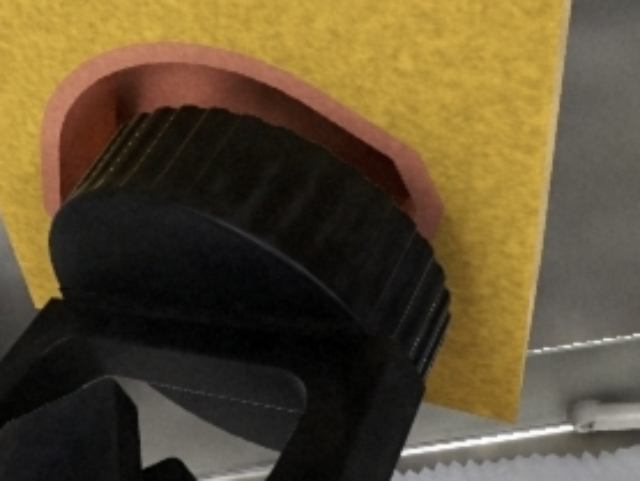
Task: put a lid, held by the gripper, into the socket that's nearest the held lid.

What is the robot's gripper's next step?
Tilt the lid's rear end 6 degrees right and 7 degrees to the near side, pivoting on its leading end. Move the lid 10.9 mm left and 4.7 mm to the far side. Then slide it straight in.
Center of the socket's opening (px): (218, 208)
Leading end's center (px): (263, 247)
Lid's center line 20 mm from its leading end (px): (212, 331)
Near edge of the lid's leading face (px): (318, 139)
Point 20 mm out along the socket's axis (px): (179, 284)
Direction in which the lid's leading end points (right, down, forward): [0.51, -0.65, 0.57]
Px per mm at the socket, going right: 5.2
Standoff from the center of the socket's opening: 7.6 mm
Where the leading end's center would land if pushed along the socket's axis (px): (276, 218)
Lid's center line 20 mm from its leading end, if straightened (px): (226, 331)
